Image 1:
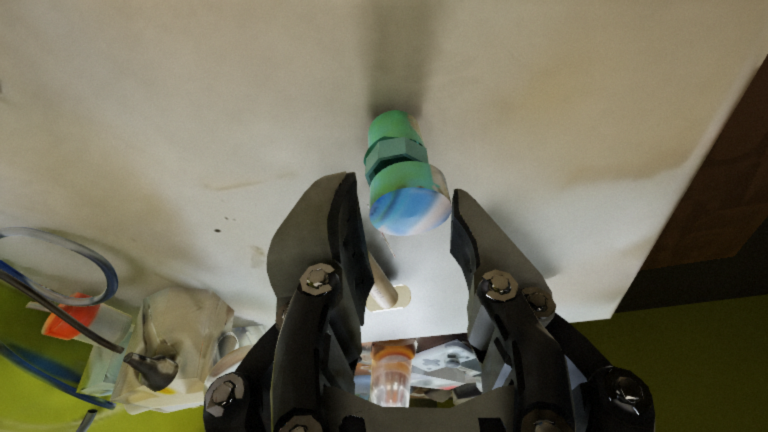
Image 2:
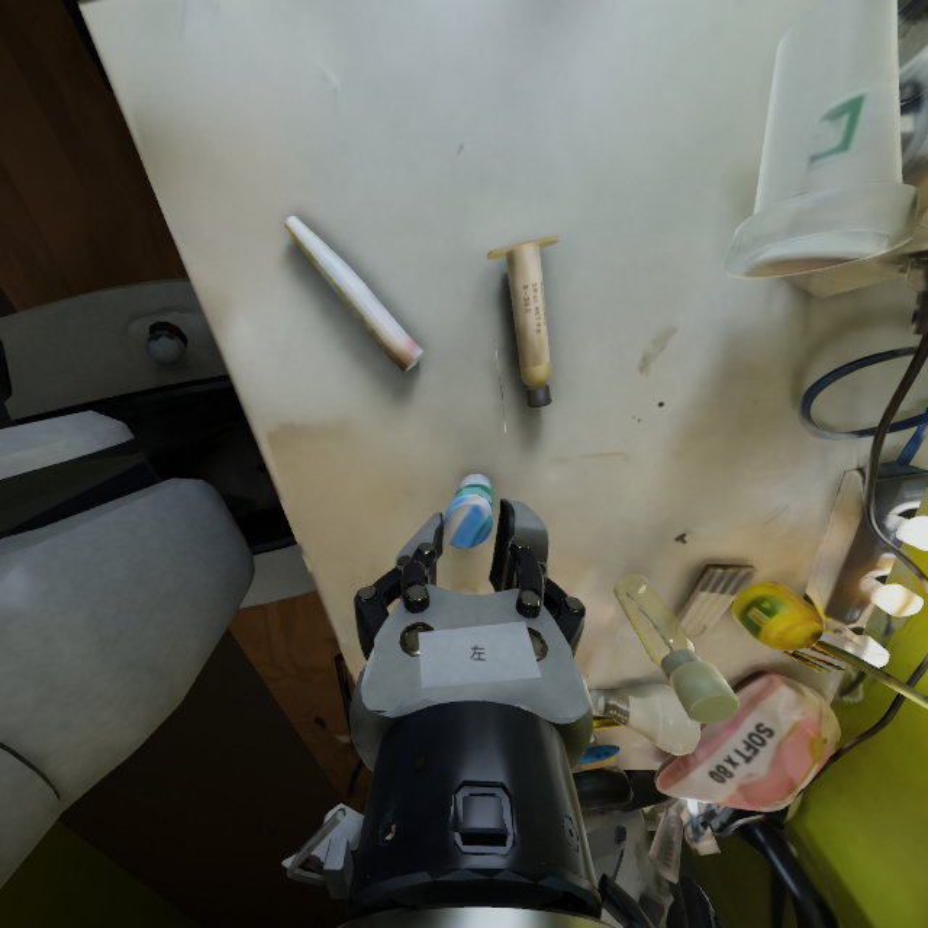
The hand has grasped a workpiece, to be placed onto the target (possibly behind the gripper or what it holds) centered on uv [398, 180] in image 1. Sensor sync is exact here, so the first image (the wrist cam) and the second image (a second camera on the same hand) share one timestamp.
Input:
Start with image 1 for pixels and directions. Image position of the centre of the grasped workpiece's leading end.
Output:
x=407, y=189

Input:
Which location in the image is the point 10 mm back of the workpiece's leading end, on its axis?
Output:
x=408, y=208

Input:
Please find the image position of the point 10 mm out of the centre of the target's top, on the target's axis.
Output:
x=399, y=197

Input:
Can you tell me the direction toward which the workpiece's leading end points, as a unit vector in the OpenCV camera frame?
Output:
[0.01, -0.81, 0.59]

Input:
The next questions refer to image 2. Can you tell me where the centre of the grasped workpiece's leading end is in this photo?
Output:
x=467, y=515

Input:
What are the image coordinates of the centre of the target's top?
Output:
x=472, y=512

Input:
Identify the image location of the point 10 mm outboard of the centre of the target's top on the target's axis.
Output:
x=473, y=520

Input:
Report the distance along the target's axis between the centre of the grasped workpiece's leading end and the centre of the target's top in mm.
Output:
5.3 mm

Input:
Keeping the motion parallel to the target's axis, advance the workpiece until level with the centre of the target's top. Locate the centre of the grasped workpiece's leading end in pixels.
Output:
x=467, y=511

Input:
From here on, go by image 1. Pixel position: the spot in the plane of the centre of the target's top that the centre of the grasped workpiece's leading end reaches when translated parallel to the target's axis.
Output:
x=406, y=180

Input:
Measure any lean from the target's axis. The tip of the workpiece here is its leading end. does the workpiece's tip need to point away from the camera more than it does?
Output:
yes

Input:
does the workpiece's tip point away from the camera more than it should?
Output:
no
